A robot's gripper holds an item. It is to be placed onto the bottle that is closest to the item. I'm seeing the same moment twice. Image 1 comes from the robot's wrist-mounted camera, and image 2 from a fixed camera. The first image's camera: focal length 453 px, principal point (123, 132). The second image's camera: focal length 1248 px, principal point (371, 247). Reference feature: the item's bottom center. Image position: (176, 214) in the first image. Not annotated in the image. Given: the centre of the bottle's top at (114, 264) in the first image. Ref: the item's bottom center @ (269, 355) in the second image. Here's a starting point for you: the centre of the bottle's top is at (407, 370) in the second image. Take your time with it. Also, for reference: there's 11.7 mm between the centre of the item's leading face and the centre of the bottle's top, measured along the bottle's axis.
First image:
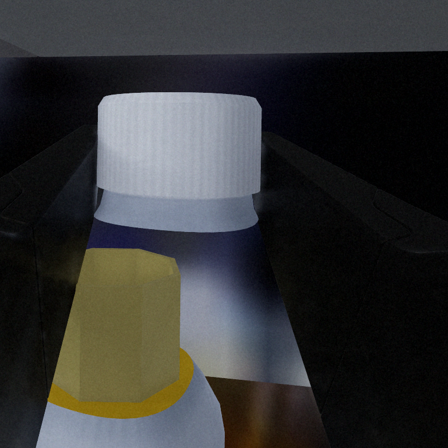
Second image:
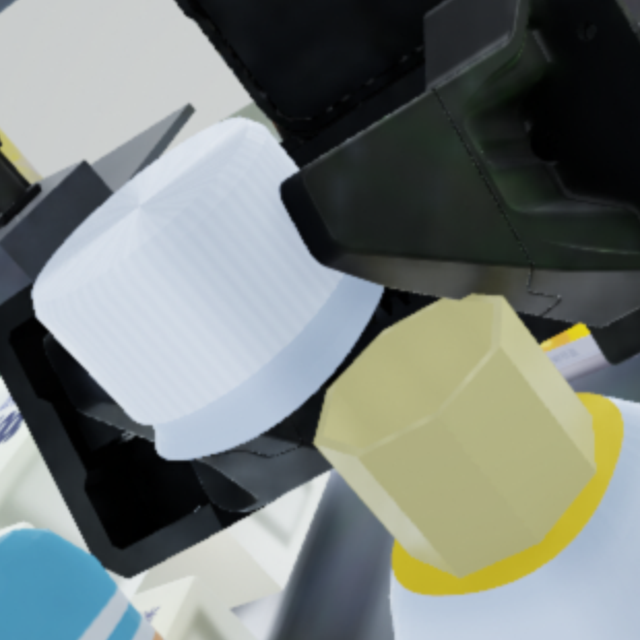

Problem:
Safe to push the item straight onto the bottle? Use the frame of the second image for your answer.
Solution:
Not yet. Shift the item 12.7 mm right and 6.0 mm to the near side. Then guide it straight on.
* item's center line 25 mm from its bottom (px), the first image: (178, 105)
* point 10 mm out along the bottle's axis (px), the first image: (114, 221)
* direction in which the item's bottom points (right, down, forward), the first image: [-0.02, 1.00, 0.00]
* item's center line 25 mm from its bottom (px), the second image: (146, 214)
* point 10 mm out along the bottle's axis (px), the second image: (363, 315)
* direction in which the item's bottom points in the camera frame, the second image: [0.59, 0.73, 0.34]
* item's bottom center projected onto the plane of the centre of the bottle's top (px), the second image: (322, 417)
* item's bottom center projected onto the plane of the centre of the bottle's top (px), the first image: (175, 265)
